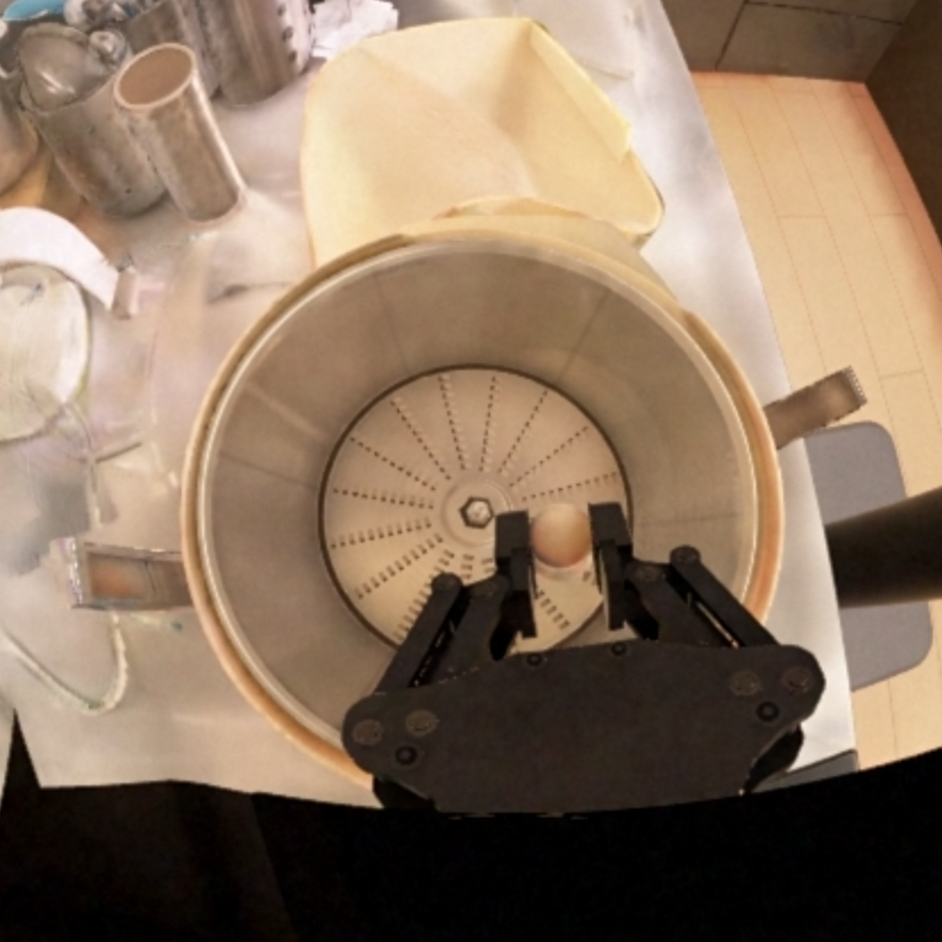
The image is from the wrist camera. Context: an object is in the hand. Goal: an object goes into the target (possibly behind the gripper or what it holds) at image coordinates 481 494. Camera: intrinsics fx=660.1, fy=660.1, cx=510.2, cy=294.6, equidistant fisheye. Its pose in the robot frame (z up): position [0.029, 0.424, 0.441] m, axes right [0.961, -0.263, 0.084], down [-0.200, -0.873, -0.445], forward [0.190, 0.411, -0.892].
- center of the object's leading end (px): [557, 546]

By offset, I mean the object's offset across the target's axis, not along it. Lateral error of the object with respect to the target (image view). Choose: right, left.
Right
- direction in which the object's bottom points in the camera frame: [0.03, 0.48, 0.88]
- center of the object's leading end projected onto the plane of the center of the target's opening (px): [556, 547]

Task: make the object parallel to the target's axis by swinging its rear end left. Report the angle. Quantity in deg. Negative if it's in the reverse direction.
-7

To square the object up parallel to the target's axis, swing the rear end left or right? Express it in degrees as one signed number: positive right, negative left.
7
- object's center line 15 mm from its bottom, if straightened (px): [565, 542]

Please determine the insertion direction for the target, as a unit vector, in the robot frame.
[0.00, 0.00, -1.00]
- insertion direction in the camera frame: [-0.08, 0.44, 0.89]

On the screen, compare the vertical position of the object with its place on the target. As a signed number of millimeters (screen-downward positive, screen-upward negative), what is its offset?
+16.2 mm

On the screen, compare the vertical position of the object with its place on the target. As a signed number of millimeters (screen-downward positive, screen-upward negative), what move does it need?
-16.2 mm

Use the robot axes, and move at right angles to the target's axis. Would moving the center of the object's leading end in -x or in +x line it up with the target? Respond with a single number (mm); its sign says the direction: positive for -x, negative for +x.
17.8

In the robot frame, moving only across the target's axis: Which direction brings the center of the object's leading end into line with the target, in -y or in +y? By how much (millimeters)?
21.7 mm +y
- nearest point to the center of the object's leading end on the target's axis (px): [481, 493]
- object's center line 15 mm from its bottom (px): [559, 540]
